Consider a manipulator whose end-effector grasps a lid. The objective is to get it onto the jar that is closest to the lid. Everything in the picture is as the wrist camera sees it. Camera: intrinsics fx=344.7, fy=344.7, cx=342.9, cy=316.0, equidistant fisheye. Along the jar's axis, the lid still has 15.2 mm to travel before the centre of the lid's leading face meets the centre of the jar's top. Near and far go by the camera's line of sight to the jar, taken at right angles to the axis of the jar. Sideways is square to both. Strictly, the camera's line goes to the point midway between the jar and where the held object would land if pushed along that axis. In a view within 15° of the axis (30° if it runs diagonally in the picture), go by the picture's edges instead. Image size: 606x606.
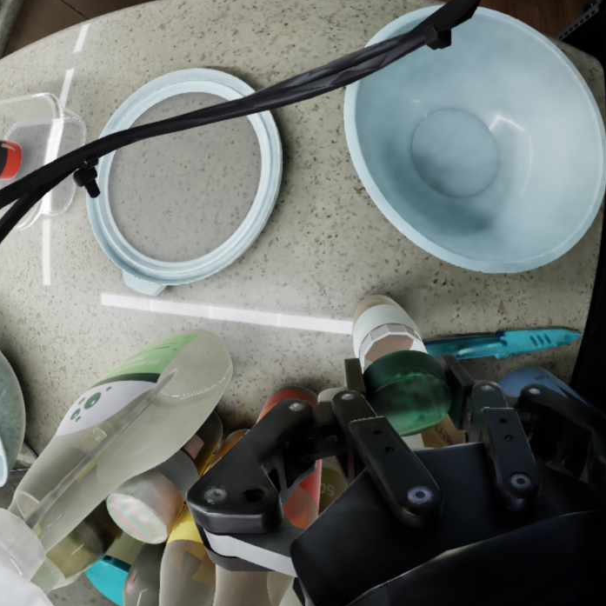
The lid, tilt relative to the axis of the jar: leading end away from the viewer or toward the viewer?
toward
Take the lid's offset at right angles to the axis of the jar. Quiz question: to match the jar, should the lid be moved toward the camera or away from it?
Toward it
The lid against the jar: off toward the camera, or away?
away
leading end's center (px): x=402, y=383
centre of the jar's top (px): x=395, y=364
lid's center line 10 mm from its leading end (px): x=405, y=398
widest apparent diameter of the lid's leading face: 86 px
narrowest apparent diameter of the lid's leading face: 61 px
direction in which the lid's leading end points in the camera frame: [-0.03, -0.54, 0.84]
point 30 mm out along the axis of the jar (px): x=404, y=390
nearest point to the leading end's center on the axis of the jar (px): x=399, y=376
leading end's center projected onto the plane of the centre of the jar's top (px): x=397, y=371
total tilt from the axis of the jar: 19 degrees
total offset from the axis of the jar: 0.38 cm
